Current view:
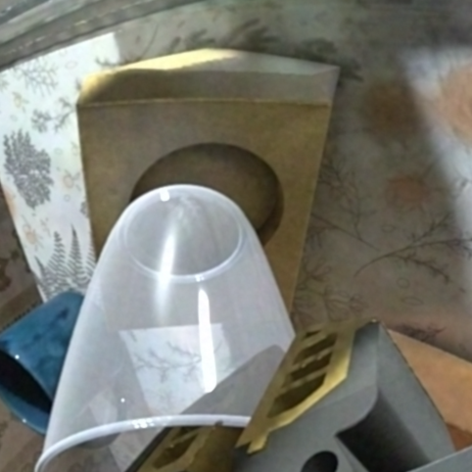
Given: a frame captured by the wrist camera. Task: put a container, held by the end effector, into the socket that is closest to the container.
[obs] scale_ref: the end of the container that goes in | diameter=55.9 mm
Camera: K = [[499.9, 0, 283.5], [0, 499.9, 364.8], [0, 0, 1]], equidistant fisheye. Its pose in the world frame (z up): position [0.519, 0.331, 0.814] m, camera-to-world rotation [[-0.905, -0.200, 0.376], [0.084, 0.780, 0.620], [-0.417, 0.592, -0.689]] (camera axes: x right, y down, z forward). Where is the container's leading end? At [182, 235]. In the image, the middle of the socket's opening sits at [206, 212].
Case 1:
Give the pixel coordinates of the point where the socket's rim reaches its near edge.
[200, 143]

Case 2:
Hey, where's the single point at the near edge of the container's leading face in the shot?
[174, 183]

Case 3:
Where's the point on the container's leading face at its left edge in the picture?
[117, 242]

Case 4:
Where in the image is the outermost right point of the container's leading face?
[248, 230]

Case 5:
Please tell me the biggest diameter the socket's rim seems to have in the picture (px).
158

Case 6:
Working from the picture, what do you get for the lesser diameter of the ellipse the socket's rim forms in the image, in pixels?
127

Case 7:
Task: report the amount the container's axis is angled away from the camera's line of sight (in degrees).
43

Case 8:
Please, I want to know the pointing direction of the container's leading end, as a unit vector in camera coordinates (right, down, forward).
[-0.13, -0.85, 0.52]

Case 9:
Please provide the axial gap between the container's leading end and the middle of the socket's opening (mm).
4

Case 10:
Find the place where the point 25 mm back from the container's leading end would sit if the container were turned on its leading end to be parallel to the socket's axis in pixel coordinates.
[186, 280]

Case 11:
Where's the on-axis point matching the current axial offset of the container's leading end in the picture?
[207, 218]

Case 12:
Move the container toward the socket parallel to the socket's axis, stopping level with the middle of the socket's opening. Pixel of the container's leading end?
[181, 229]

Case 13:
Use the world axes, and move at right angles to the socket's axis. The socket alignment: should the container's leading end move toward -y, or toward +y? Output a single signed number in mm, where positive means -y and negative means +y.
5

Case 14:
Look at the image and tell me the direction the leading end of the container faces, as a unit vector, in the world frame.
[0.48, -0.35, -0.80]

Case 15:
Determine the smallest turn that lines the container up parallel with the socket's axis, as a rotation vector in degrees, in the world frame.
[4, -4, 4]

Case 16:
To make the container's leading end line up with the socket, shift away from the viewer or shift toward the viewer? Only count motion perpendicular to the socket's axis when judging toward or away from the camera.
toward

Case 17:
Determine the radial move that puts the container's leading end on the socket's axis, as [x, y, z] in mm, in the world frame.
[-9.3, -5.4, -4.9]

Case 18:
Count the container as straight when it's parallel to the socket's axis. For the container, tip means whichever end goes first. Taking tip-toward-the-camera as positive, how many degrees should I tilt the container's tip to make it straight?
-6 degrees

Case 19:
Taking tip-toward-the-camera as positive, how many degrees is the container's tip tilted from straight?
6 degrees

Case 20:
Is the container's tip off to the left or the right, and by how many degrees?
The right, 4°

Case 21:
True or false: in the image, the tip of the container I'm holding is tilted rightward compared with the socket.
True
